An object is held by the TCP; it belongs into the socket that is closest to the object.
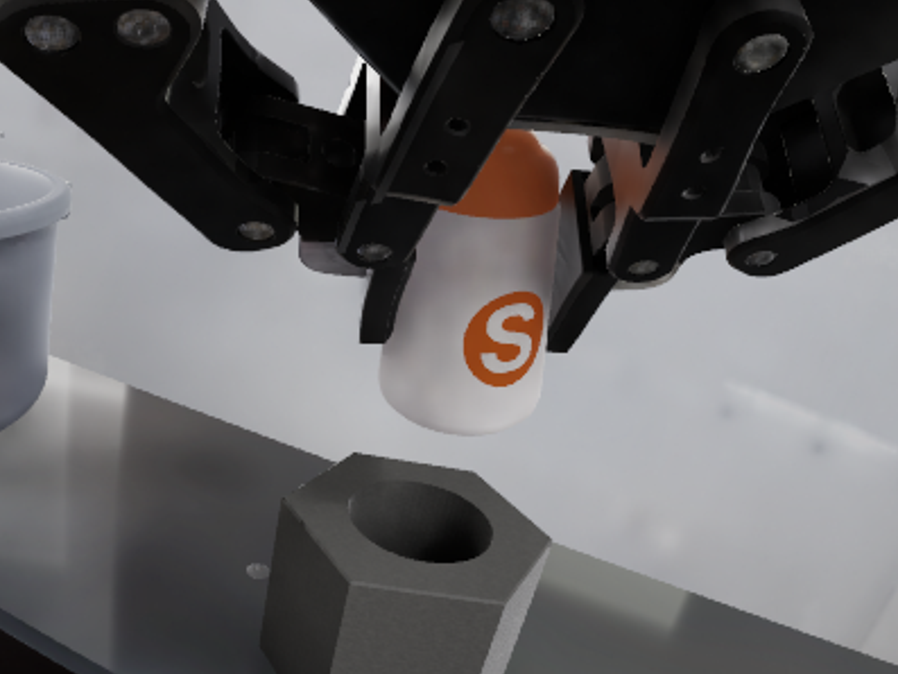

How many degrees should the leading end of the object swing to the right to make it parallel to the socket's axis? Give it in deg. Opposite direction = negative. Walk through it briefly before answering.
Leading end at (458, 394)
30 mm back along its center line: (472, 267)
If it were straight, that would be at (490, 260)
The difference has a component of 15.5 px to the left
At about 5.04 px/mm, that's 15.5 / 5.04 = 3.1 mm
Its top leans asin(3.1 / 30) = 6° that way, so its leading end points to the right
Final answer: -6
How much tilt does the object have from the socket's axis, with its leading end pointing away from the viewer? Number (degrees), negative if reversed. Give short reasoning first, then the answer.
If it were straight, the object would be seen about 68° from end-on
It's seen about 57° from end-on
Its top leans 68 - 57 = 11° toward the viewer, so its leading end points away from the viewer
Final answer: 11
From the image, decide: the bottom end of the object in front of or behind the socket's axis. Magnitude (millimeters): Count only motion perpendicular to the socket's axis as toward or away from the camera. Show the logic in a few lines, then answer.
Leading end at (458, 394), socket at (421, 519)
Gap along the axis ≈ 37.4 mm
Pushed straight in, it lands at (421, 537)
Its miss has a component of 18.4 px toward the viewer
Scale that way ≈ 2.19 px/mm
Offset = 18.4 / 2.19 = 8.4 mm
Final answer: 8.4 mm in front
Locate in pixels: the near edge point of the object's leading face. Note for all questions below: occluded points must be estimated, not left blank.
(448, 439)
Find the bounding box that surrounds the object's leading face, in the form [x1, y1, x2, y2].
[381, 353, 534, 440]
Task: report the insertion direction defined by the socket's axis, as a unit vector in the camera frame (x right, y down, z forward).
[-0.17, 0.88, 0.45]
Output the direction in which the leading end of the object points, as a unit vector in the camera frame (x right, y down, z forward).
[-0.03, 0.79, 0.61]
